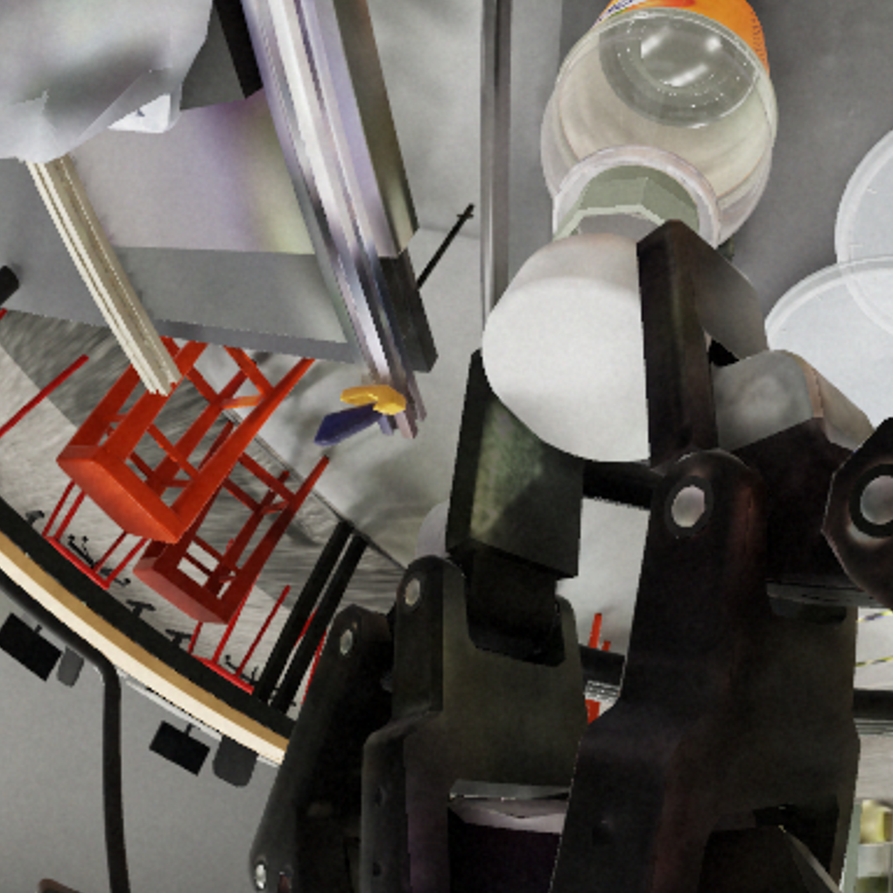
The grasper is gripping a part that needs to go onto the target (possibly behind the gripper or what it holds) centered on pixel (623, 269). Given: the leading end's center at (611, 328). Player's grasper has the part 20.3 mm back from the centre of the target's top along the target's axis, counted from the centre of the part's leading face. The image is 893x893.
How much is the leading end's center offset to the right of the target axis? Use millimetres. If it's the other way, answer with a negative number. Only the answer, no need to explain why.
1
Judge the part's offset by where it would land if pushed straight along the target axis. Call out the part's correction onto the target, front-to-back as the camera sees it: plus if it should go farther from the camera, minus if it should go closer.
+3 mm
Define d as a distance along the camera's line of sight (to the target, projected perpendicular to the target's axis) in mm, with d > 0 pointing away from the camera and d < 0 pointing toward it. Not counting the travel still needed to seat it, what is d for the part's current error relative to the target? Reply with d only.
-3
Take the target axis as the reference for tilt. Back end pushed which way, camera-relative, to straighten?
Away from the camera.
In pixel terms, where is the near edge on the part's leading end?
(636, 237)
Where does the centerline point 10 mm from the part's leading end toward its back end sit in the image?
(593, 365)
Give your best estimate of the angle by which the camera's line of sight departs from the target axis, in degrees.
37°
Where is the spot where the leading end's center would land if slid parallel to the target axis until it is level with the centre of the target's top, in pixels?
(630, 256)
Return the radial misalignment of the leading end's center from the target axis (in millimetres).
3 mm
